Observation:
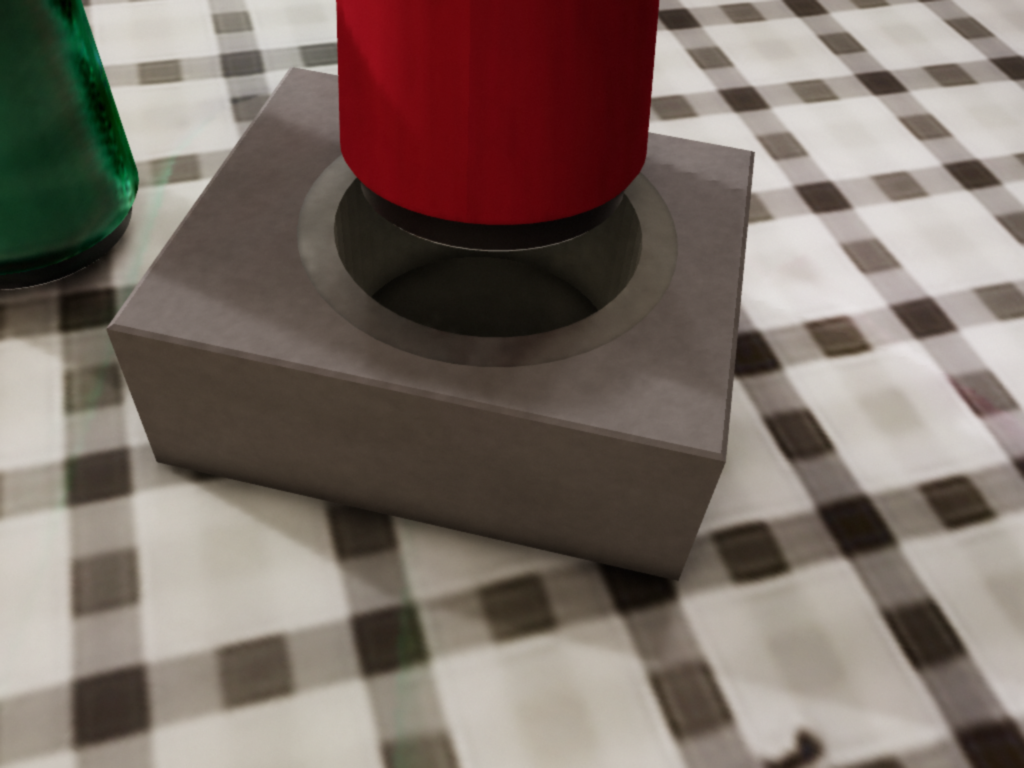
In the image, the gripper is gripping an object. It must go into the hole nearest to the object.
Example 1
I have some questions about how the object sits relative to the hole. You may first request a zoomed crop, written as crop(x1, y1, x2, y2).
crop(200, 0, 770, 570)
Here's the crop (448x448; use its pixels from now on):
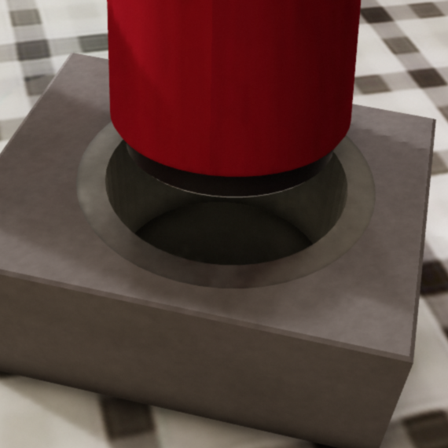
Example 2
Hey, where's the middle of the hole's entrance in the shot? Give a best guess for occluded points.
(227, 176)
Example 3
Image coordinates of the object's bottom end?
(230, 142)
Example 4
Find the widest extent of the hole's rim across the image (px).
242
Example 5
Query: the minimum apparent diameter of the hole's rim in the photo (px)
159
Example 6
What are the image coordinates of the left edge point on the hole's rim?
(106, 169)
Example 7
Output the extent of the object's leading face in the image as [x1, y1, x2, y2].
[127, 95, 333, 200]
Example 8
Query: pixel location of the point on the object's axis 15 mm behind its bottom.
(232, 76)
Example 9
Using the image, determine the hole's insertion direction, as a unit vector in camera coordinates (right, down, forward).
[-0.06, 0.65, 0.76]
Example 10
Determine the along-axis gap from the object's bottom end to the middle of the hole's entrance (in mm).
3.9
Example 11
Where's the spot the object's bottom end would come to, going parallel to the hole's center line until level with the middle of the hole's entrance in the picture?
(229, 156)
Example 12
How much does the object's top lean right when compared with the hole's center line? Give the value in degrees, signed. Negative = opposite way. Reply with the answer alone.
-1
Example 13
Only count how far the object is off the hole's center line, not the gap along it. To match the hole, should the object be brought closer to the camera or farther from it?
Closer
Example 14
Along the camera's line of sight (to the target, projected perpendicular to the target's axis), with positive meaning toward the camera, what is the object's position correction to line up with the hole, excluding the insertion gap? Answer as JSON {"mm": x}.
{"mm": 6.8}
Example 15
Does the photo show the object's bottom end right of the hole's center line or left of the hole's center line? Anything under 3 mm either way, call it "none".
none
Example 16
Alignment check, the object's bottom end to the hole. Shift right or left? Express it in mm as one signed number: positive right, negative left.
-0.1
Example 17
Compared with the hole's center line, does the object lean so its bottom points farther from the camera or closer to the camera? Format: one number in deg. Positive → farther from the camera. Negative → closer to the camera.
-8
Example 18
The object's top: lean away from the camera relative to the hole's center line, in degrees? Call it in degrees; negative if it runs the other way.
8
